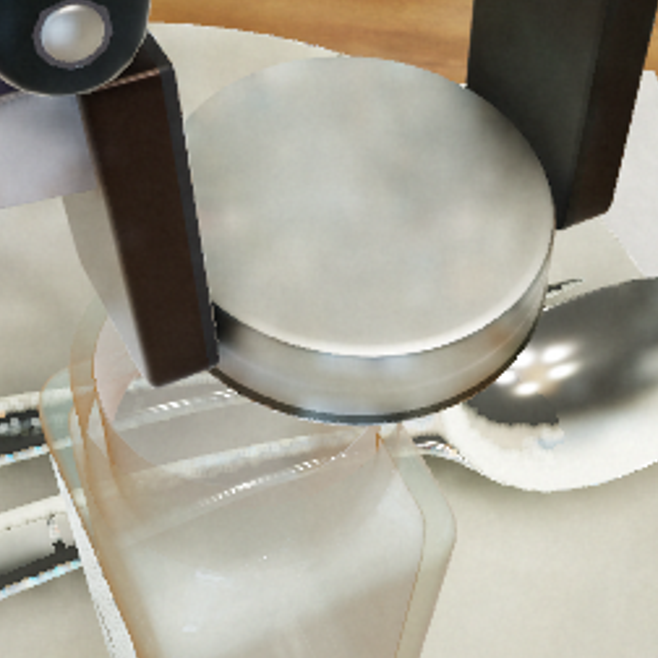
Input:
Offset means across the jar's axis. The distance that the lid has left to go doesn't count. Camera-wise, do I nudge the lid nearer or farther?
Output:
nearer
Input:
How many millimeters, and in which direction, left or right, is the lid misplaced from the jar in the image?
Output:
12 mm, right
